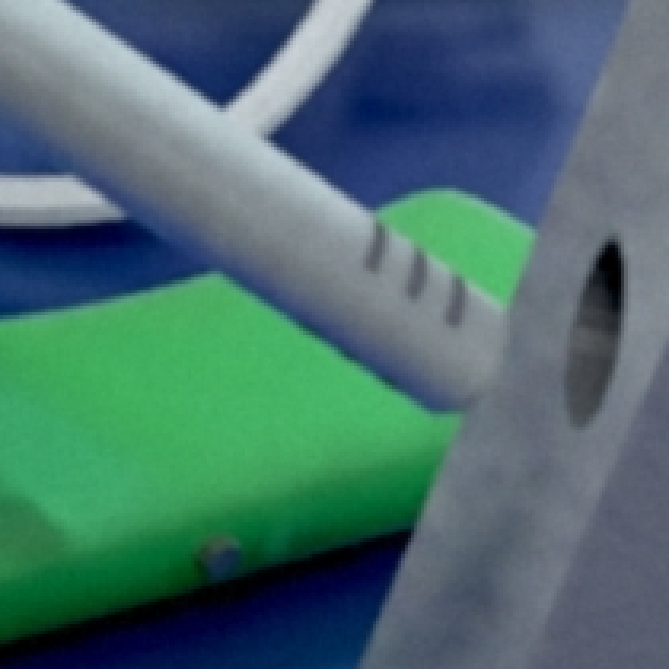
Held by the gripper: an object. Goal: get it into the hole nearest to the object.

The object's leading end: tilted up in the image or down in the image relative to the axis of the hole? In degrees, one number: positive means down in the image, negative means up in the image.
20

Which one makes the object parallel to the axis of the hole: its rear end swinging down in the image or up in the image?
down

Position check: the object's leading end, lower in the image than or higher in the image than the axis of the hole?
lower

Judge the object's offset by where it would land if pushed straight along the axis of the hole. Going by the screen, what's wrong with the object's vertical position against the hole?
It's low

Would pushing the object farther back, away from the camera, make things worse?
No

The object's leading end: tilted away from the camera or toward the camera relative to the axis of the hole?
away

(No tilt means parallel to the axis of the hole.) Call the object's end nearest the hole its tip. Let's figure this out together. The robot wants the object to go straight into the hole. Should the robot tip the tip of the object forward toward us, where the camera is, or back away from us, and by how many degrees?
Forward toward us, 13 degrees.
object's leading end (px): [479, 370]
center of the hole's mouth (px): [596, 333]
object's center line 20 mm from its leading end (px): [171, 170]
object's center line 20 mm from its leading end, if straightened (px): [96, 295]
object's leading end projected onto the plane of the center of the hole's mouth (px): [591, 392]
